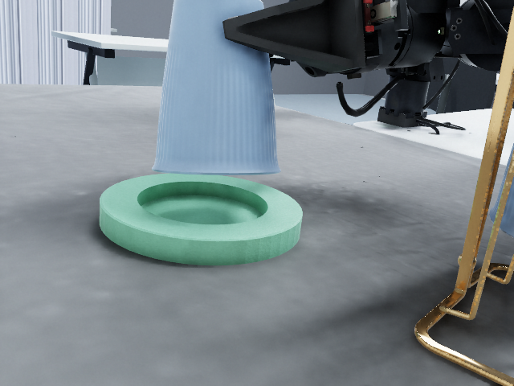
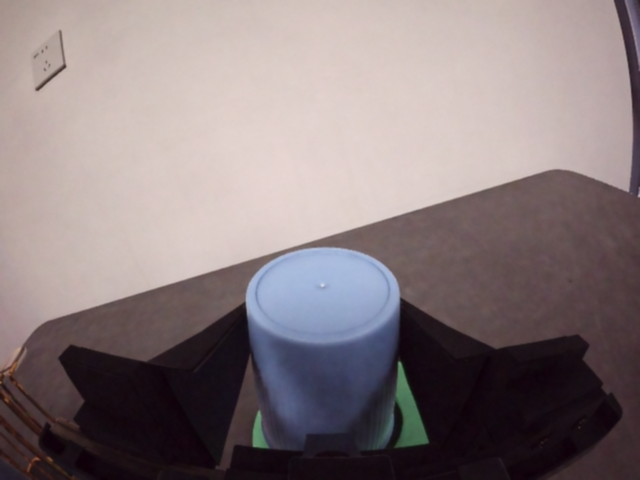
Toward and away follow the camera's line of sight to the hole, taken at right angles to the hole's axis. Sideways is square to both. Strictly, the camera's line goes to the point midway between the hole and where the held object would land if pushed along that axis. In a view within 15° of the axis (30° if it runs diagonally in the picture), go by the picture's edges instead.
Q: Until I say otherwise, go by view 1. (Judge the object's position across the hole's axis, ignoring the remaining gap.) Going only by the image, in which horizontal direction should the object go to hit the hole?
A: Leftward
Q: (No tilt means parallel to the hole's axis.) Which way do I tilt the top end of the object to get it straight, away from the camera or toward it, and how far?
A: Toward the camera, 12 degrees
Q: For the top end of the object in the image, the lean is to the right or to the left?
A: left
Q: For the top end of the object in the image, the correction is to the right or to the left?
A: right
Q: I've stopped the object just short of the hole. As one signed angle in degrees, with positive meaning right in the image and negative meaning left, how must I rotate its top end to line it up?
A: 4°
